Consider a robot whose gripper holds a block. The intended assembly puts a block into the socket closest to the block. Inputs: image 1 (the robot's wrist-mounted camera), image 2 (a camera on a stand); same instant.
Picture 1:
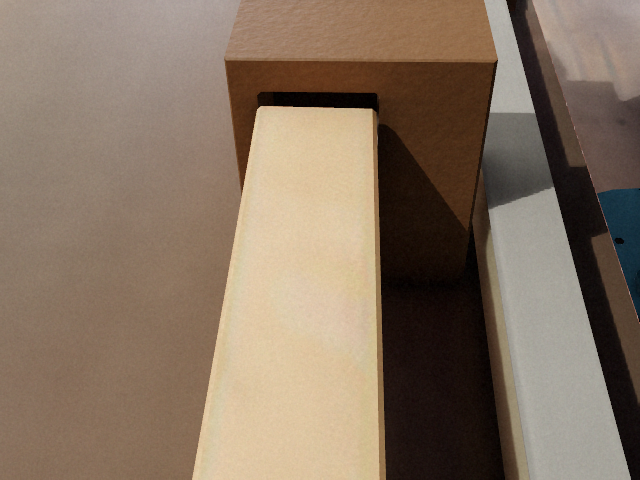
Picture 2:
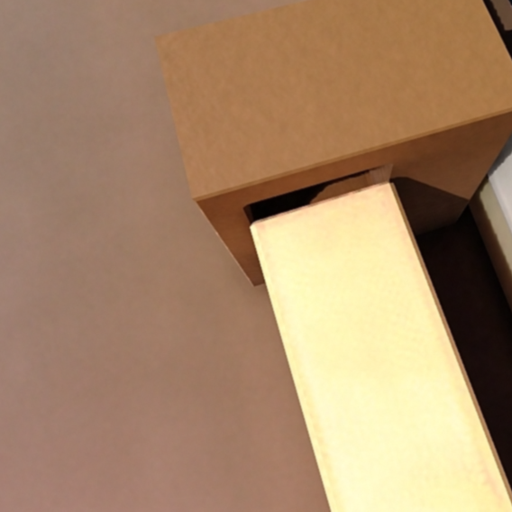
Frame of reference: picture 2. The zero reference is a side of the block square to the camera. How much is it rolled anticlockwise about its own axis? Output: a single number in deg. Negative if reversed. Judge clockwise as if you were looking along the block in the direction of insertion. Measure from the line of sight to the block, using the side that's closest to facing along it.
-5.4
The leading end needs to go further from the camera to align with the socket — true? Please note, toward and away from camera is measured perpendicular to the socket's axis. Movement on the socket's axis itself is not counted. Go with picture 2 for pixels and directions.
No
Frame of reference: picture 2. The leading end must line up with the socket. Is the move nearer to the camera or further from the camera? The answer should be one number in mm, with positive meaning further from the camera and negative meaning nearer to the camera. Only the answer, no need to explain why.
-2.0
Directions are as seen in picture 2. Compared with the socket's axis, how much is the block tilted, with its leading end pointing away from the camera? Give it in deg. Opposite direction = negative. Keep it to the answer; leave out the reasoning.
-1.1
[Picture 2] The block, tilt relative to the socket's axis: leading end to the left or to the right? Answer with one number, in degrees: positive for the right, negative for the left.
-0.8
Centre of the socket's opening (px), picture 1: [319, 143]
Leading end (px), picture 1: [316, 154]
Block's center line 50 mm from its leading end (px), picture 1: [308, 278]
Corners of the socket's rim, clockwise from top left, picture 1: [256, 91], [379, 92], [375, 189], [265, 187]
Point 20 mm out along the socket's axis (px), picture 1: [315, 185]
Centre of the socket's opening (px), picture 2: [321, 208]
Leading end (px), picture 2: [322, 221]
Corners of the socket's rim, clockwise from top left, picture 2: [241, 206], [393, 161], [382, 210], [261, 247]
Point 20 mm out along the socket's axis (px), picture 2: [345, 285]
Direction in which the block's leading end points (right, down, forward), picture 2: [-0.33, -0.88, 0.33]
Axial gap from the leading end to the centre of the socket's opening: 2.6 mm
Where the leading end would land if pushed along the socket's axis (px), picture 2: [319, 212]
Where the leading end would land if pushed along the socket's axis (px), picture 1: [317, 148]
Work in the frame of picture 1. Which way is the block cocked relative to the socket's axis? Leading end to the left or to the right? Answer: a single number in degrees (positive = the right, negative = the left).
-0.9
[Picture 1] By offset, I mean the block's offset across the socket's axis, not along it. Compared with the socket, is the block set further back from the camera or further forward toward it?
Further back
